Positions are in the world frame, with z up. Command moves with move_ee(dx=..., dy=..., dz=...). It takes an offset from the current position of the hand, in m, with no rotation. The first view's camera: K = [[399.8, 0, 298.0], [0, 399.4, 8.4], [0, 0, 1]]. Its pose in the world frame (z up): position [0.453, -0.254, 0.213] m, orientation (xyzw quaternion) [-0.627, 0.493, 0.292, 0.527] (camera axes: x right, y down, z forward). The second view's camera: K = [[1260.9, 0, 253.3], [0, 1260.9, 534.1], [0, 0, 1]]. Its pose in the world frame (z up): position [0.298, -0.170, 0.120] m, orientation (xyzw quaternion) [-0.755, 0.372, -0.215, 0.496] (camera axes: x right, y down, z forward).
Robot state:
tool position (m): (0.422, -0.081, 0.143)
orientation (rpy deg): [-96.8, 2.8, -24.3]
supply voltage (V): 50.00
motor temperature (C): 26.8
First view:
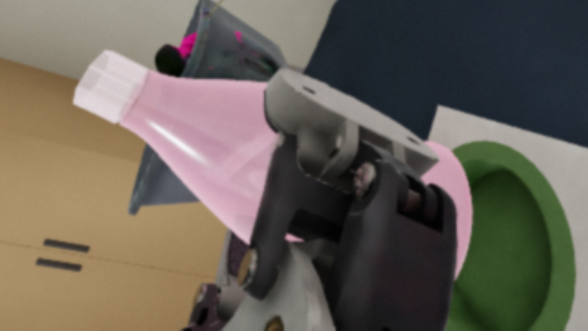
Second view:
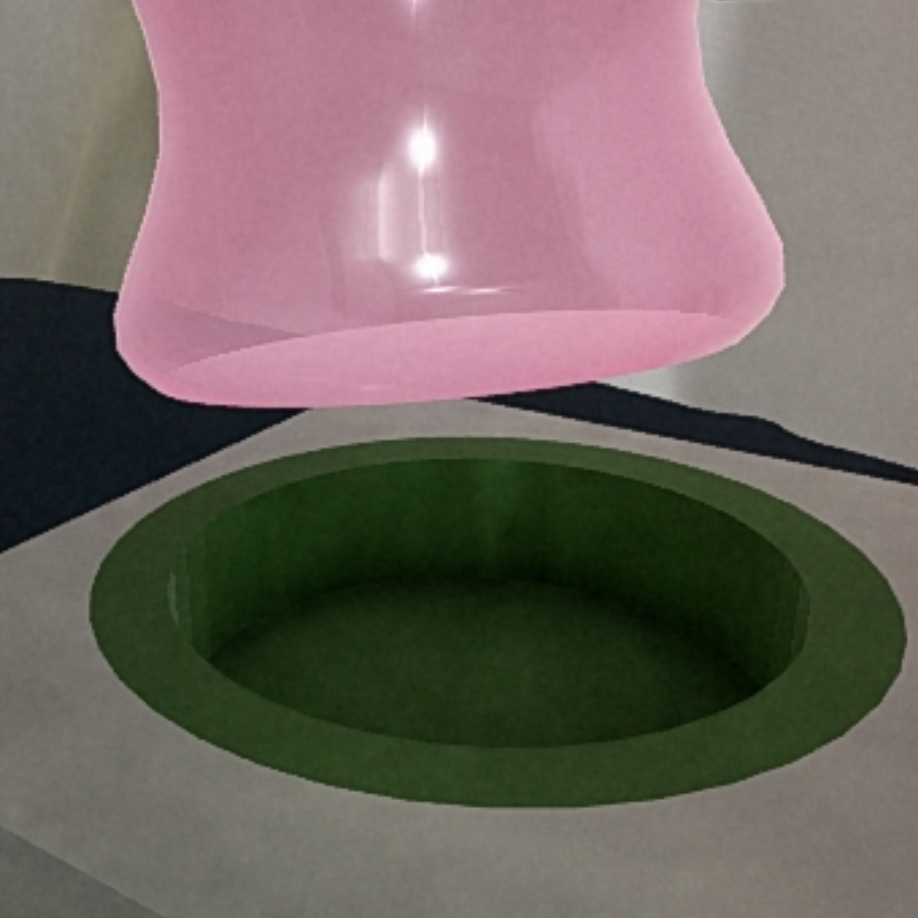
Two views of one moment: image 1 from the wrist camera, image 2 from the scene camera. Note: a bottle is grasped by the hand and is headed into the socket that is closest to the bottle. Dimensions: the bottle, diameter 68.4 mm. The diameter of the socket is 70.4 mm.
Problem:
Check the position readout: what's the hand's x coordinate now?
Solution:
0.422

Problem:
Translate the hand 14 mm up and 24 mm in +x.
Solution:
move_ee(dx=0.024, dy=0.000, dz=0.014)

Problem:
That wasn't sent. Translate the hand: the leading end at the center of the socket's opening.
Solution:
move_ee(dx=0.001, dy=-0.005, dz=-0.025)
